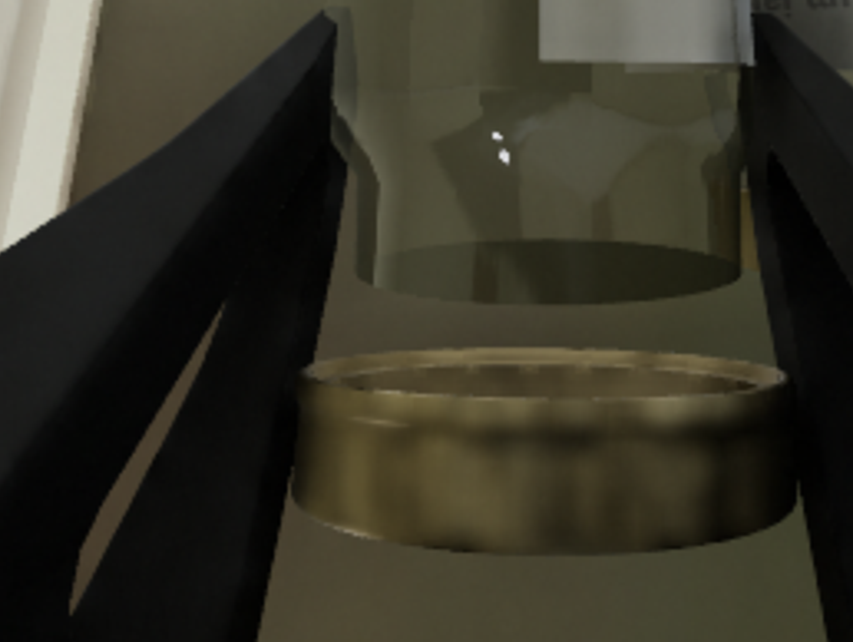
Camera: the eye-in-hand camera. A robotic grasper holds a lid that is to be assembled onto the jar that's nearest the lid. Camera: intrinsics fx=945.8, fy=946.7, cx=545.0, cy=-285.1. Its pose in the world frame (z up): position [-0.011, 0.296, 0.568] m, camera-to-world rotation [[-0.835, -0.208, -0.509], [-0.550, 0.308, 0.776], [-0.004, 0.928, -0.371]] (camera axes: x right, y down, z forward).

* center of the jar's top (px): [548, 267]
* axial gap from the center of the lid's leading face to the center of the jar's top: 7.8 mm
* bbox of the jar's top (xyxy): [354, 239, 742, 306]
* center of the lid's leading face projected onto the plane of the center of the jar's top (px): [545, 277]

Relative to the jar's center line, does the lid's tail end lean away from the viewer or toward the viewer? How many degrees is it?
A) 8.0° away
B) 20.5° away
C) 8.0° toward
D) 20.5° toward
C

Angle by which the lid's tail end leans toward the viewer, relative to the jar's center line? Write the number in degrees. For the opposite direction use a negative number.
8.0
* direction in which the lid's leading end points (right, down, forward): [0.01, -0.87, 0.50]

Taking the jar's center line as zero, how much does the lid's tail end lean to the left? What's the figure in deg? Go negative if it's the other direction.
0.3

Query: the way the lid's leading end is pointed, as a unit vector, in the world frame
[-0.08, 0.11, -0.99]
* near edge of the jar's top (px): [548, 307]

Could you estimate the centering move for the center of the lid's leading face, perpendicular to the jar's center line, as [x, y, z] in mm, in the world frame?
[-3.6, 5.0, 0.0]

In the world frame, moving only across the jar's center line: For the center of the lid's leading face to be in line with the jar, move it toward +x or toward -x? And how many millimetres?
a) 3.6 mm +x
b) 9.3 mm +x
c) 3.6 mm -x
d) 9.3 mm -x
c

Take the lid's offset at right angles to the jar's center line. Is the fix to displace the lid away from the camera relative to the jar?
Yes

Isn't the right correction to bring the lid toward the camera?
No

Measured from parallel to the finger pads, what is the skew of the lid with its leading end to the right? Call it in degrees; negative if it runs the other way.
-0.1
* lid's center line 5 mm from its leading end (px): [544, 431]
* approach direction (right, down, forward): [0.00, -0.93, 0.37]
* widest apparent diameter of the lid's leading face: 499 px
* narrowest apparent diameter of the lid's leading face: 52 px

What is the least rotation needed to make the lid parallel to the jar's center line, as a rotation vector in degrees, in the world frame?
[-6, -5, 0]
